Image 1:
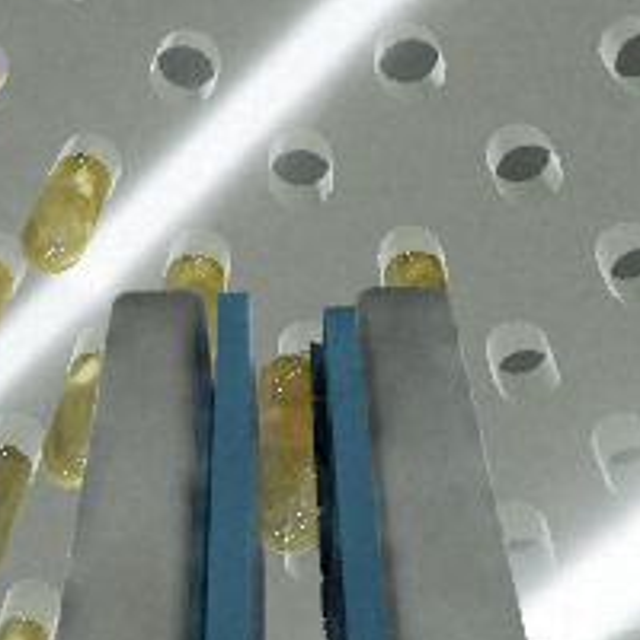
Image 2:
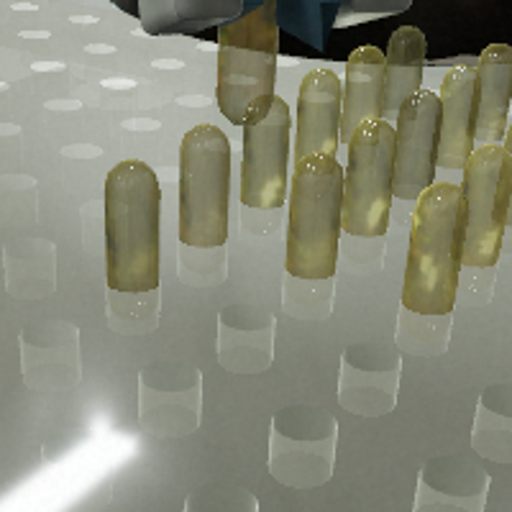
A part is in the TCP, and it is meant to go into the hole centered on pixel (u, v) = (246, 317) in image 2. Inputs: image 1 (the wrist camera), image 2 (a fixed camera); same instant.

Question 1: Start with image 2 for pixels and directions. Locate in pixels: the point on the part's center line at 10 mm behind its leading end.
[248, 31]
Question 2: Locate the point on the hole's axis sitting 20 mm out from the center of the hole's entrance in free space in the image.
[256, 141]
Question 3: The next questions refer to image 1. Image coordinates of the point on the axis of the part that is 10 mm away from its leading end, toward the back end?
[289, 445]
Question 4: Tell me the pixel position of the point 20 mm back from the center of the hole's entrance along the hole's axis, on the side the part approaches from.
[298, 285]
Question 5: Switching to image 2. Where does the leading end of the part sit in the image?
[243, 125]
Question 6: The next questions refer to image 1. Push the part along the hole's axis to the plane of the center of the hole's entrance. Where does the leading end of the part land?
[294, 259]
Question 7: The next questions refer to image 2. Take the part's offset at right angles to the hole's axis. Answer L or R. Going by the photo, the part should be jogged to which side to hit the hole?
R
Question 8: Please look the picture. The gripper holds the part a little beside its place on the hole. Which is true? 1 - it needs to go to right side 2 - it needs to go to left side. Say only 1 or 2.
1
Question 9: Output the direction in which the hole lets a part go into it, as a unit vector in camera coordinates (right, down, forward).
[-0.05, 0.83, 0.56]
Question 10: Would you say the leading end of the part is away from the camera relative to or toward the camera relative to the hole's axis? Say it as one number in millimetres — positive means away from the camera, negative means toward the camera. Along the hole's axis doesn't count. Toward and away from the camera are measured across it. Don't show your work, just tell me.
8.5
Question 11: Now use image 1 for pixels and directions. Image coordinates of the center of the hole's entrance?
[300, 179]
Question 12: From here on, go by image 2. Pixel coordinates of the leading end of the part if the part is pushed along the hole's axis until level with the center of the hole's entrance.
[235, 282]
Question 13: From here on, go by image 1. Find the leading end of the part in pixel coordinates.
[291, 372]
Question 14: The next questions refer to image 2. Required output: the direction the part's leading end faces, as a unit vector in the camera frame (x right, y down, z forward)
[-0.06, 0.80, 0.60]
